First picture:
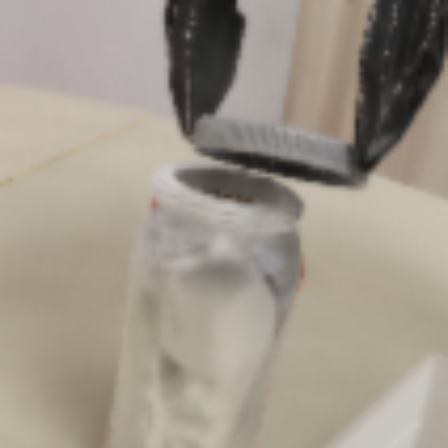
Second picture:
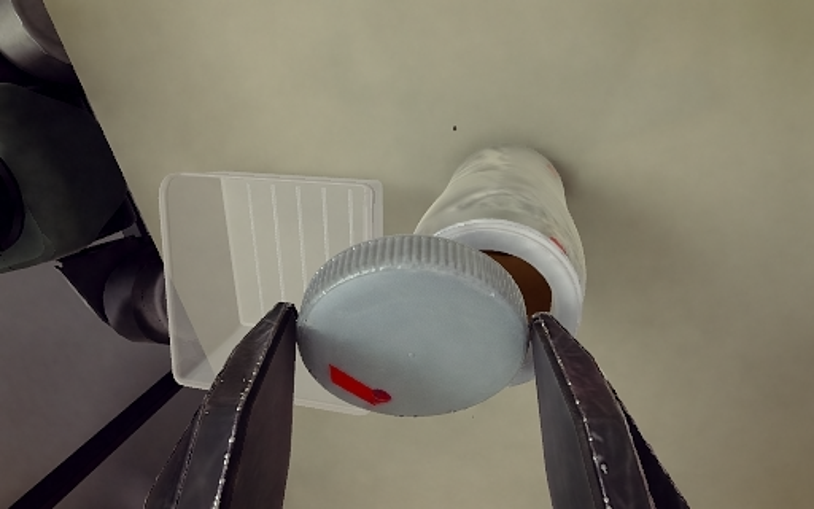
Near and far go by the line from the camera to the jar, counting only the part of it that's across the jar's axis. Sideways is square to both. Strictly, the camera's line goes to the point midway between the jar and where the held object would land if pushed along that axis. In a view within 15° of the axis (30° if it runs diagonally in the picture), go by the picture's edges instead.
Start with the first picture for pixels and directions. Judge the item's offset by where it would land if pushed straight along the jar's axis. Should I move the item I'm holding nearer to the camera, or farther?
I should move it farther.

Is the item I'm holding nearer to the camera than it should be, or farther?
It's nearer than it should be.

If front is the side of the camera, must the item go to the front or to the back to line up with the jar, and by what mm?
To the back, 8.8 mm.

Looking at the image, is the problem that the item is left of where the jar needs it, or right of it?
It's right of it.

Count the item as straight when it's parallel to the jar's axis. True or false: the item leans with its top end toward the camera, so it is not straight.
False

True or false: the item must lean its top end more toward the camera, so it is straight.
True

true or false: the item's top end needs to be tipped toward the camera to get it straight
true
